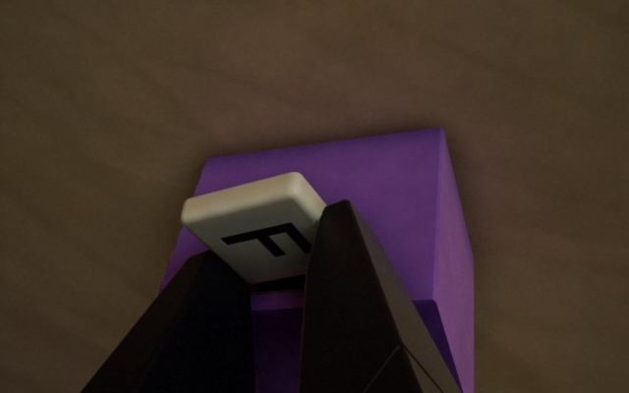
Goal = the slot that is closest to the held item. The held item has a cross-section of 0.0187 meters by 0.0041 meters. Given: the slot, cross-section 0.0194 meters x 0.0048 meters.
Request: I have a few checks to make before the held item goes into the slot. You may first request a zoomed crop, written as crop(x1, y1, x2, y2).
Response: crop(220, 140, 420, 340)
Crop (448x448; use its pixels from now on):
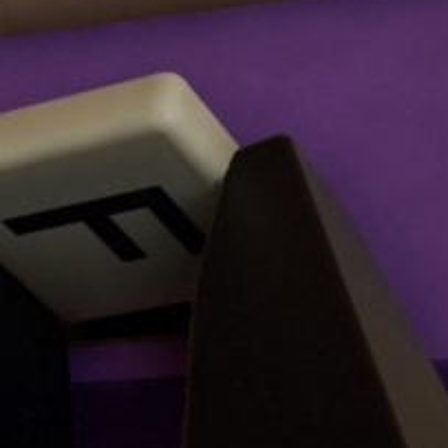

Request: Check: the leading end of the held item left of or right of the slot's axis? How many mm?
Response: Right, 0.1 mm

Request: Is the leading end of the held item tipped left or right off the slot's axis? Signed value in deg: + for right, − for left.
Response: 13

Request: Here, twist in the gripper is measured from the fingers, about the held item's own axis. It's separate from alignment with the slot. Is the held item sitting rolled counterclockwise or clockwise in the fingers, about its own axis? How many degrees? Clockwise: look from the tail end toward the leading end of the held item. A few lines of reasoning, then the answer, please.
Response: Across its leading end, its midline runs from (65, 304) to (313, 256)
Square in the fingers, that would run from (64, 322) to (313, 238)
So it's rolled about 9° clockwise
Final answer: Clockwise, 9°

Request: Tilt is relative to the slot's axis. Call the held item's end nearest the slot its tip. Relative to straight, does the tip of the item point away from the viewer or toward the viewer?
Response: away

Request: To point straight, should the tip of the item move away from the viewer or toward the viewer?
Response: toward
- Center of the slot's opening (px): (195, 304)
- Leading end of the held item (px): (185, 281)
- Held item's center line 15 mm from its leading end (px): (67, 158)
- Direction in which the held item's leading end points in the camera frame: [0.46, 0.56, 0.69]
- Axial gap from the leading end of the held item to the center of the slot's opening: 2.9 mm
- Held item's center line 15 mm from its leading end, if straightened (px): (111, 122)
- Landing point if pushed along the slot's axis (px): (198, 308)
